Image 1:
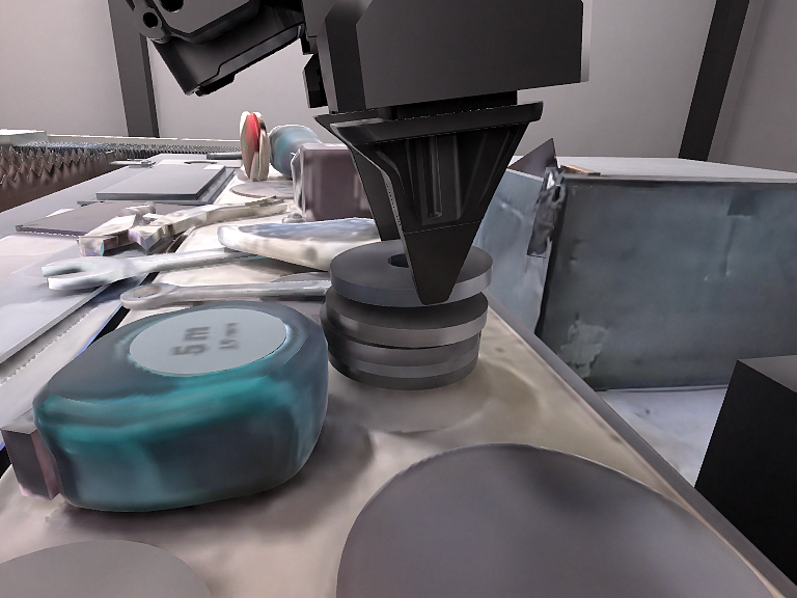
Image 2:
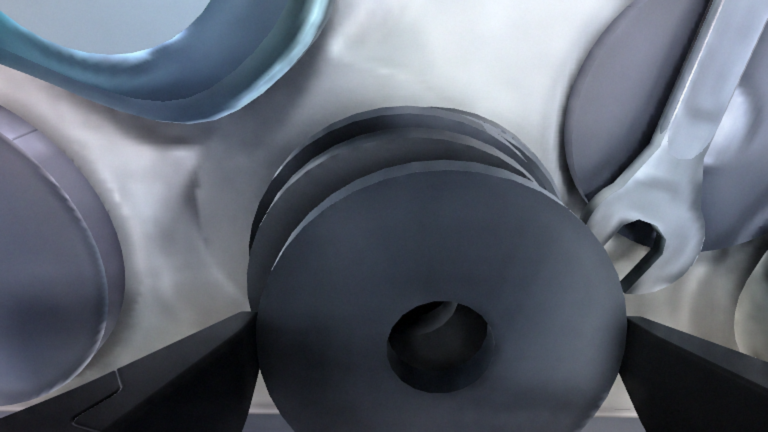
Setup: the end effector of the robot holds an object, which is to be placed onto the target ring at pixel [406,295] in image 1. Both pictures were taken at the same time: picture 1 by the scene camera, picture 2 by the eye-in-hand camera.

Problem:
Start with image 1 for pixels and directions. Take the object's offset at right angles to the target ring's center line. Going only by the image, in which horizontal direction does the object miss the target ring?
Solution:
Rightward

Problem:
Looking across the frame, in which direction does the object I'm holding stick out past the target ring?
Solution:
To the right.

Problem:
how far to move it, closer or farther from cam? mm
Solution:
closer, 6 mm

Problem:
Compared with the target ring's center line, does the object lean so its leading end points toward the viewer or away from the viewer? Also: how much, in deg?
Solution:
1° away

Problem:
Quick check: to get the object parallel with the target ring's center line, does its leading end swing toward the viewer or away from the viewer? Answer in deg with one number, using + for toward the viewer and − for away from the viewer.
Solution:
1

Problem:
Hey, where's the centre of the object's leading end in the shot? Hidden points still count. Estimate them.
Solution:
[411, 275]

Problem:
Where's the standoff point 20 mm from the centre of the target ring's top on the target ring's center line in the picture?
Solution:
[409, 253]

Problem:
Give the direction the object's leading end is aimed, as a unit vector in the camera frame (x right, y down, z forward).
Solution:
[0.04, 0.92, 0.38]

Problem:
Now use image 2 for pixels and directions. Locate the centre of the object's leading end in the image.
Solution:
[436, 328]

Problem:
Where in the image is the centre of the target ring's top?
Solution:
[410, 296]

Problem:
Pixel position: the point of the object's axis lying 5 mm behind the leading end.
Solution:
[439, 341]

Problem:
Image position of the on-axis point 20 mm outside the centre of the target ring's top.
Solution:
[415, 354]

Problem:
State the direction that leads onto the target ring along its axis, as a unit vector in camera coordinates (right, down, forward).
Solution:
[0.00, -0.41, 0.91]

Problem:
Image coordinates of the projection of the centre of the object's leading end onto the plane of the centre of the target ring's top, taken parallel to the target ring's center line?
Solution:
[433, 307]

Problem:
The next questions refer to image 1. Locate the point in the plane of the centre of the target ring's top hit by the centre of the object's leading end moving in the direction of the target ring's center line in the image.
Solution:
[410, 291]
